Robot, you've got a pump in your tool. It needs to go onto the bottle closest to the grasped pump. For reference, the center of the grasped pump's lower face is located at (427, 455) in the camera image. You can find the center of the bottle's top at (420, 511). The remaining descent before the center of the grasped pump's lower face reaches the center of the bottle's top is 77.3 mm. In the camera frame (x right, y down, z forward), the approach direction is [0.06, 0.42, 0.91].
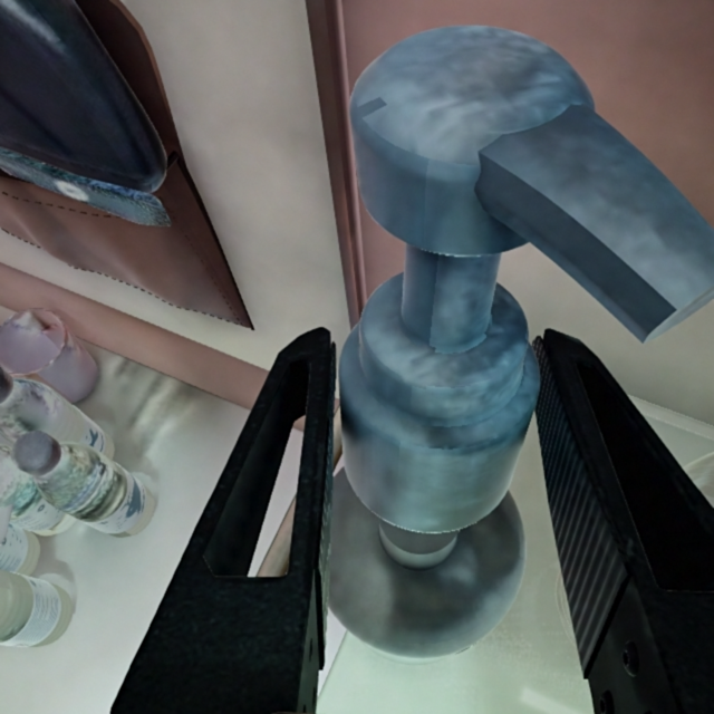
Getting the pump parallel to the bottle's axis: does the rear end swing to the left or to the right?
left

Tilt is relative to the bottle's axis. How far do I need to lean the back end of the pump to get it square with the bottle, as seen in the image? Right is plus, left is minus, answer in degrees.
-2.3°

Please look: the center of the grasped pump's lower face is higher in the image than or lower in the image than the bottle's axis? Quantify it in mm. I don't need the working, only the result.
7.0 mm lower

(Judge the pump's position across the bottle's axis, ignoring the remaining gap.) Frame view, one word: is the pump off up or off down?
down

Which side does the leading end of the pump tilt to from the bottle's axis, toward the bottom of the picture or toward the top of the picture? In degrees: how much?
13.8° down

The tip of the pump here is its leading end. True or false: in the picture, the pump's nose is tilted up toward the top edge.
False
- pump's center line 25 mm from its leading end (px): (438, 368)
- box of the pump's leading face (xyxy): [343, 387, 512, 534]
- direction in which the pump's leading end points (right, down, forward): [0.02, 0.62, 0.78]
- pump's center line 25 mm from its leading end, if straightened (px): (433, 404)
